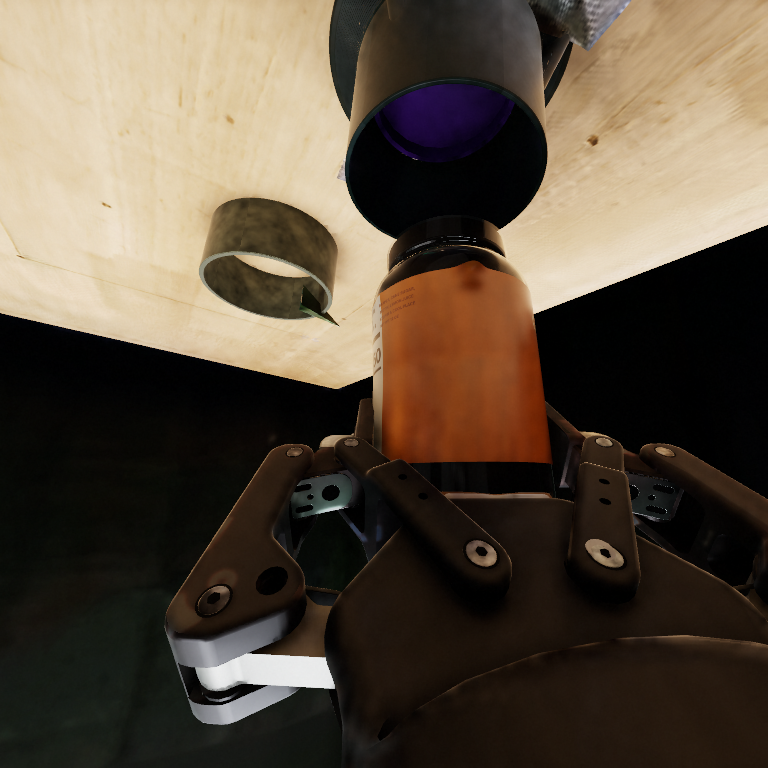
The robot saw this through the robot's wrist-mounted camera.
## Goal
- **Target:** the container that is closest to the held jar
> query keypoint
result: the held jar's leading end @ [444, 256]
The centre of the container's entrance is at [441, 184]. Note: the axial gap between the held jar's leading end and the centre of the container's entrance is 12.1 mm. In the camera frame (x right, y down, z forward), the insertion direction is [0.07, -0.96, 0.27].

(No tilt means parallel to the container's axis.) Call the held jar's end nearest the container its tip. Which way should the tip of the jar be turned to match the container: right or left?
Right
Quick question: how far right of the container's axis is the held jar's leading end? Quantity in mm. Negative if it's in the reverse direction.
2.4
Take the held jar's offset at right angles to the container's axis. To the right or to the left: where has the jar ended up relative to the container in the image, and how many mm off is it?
To the right, 2.4 mm
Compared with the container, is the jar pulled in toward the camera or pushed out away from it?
Pushed out
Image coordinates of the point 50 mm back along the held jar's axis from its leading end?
[450, 353]
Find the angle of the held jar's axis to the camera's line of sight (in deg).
55°
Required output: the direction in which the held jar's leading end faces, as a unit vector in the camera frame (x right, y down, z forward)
[0.00, -0.96, 0.27]
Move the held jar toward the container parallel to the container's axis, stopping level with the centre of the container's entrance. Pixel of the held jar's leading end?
[445, 235]
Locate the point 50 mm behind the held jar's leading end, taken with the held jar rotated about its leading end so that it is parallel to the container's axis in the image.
[441, 353]
